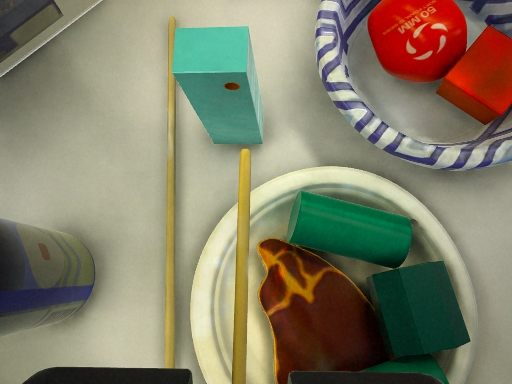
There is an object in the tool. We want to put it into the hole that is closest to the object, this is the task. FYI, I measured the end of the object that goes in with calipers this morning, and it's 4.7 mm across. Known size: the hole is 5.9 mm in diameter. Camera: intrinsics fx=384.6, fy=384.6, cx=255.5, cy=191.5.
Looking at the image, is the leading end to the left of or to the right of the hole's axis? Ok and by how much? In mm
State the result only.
Right, 7 mm
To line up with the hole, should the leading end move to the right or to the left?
Left
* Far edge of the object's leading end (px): (245, 151)
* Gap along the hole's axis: 29 mm
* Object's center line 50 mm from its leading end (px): (241, 276)
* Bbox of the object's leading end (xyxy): [240, 148, 251, 151]
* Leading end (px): (245, 149)
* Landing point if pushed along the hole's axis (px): (248, 84)
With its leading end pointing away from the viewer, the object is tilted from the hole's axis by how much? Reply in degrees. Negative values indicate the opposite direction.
1
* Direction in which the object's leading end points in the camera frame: [0.02, -0.97, 0.23]
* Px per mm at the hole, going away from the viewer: 1.1
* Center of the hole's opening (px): (231, 86)
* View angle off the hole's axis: 63°
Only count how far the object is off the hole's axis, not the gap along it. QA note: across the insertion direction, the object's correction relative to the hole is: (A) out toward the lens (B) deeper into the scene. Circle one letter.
B
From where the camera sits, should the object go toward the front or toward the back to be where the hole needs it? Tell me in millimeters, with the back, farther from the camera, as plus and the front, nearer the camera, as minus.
+2 mm
